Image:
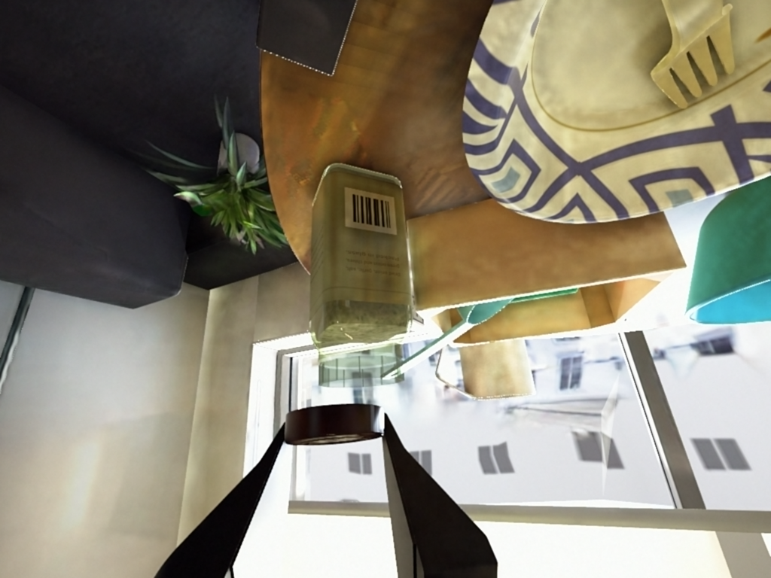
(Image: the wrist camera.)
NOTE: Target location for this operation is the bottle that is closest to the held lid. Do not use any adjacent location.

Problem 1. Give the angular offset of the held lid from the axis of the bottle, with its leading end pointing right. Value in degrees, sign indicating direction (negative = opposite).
-1
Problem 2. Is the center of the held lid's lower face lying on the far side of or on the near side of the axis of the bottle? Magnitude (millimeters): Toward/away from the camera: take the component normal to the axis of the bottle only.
Hard to tell from this view: somewhere between 8.0 mm to the far side and 24.0 mm to the far side. I'd look again from closer, or from another side.
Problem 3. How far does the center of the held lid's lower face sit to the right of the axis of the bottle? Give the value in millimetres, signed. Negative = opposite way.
-12.2
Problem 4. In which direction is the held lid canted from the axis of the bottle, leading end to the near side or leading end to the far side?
Far side
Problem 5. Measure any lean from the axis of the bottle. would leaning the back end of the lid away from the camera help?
yes
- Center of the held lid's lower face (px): (335,412)
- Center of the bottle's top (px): (361,383)
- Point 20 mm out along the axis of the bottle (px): (363,430)
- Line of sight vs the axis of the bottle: 84°
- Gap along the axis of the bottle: 11.5 mm
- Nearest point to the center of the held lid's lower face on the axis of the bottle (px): (362,409)
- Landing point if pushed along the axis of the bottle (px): (335,386)
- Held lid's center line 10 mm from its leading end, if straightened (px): (335,435)
